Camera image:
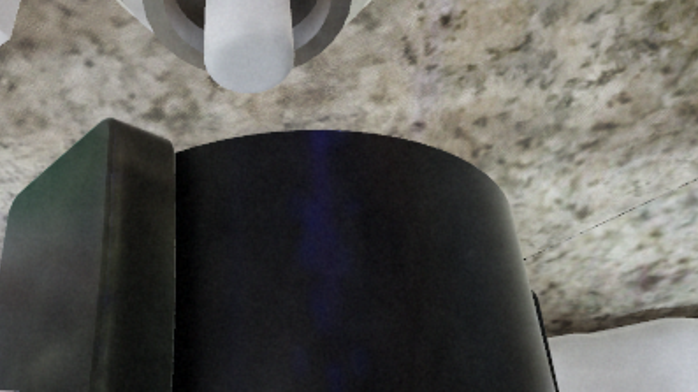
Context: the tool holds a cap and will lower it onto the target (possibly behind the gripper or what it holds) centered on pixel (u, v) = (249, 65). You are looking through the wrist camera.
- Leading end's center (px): (292, 250)
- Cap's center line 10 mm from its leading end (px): (298, 332)
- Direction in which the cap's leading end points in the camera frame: [-0.05, -0.79, 0.61]
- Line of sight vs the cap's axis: 64°

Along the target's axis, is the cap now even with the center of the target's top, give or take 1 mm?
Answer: No
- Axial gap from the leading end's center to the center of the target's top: 23.9 mm
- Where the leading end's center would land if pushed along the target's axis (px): (282, 109)
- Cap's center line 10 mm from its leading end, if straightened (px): (297, 324)

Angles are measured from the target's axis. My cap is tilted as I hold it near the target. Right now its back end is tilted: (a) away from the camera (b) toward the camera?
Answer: a

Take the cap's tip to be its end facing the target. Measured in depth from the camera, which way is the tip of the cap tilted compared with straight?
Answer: Toward the camera

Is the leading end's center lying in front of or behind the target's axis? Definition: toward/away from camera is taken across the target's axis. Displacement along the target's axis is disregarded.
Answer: Behind

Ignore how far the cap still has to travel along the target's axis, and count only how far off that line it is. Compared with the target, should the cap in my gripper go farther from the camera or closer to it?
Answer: It should go closer to the camera.
